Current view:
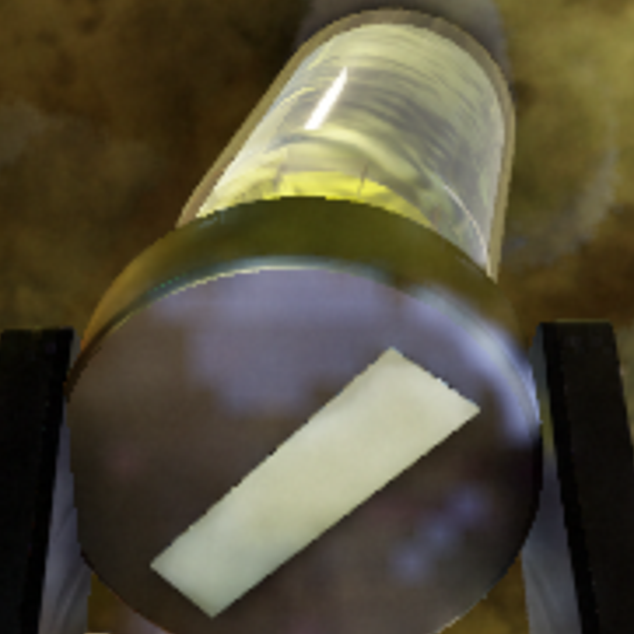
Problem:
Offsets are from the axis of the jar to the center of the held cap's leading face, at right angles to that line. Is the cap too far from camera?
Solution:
No

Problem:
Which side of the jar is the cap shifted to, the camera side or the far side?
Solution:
The camera side, 6.3 mm.

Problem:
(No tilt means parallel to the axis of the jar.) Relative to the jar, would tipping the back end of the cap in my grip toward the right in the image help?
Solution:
No

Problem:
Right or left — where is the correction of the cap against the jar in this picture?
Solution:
Left

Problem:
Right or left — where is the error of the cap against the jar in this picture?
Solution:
Right
